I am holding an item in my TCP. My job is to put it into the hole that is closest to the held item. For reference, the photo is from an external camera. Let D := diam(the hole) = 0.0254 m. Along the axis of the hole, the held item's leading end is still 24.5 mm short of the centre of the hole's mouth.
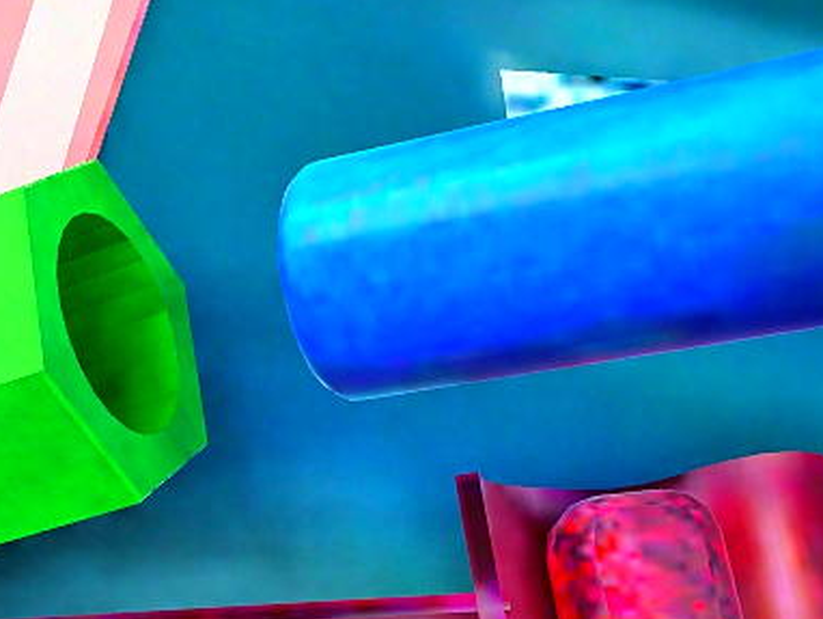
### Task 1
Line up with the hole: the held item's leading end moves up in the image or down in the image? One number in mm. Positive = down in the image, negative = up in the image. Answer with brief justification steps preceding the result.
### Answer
Leading end at [318, 284], hole at [120, 322]
Gap along the axis ≈ 24.5 mm
Pushed straight in, it lands at [114, 353]
Its miss has a component of 26.7 px down in the image
Scale that way ≈ 9.18 px/mm
Offset = 26.7 / 9.18 = 2.9 mm
So: -2.9
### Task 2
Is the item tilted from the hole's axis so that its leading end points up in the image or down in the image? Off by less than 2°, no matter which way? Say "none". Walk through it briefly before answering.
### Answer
Leading end at [318, 284]
30 mm back along its center line: [609, 229]
If it were straight, that would be at [600, 190]
The difference has a component of 39.7 px down in the image
At about 10.49 px/mm, that's 39.7 / 10.49 = 3.8 mm
Its tail end leans asin(3.8 / 30) = 7° that way, so its leading end points up in the image
So: up
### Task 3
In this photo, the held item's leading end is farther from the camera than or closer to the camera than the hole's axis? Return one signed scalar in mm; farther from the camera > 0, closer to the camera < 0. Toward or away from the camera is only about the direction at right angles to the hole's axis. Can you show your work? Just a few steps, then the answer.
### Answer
Leading end at [318, 284], hole at [120, 322]
Gap along the axis ≈ 24.5 mm
Pushed straight in, it lands at [114, 353]
Its miss has a component of 14.8 px closer to the camera
Scale that way ≈ 4.02 px/mm
Offset = 14.8 / 4.02 = 3.7 mm
So: -3.7
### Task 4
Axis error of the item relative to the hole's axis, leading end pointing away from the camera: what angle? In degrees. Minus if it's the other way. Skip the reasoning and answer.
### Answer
2
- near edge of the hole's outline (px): [69, 339]
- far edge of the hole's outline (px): [165, 308]
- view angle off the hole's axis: 64°
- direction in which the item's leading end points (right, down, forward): [-0.88, 0.16, 0.44]
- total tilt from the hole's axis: 7°
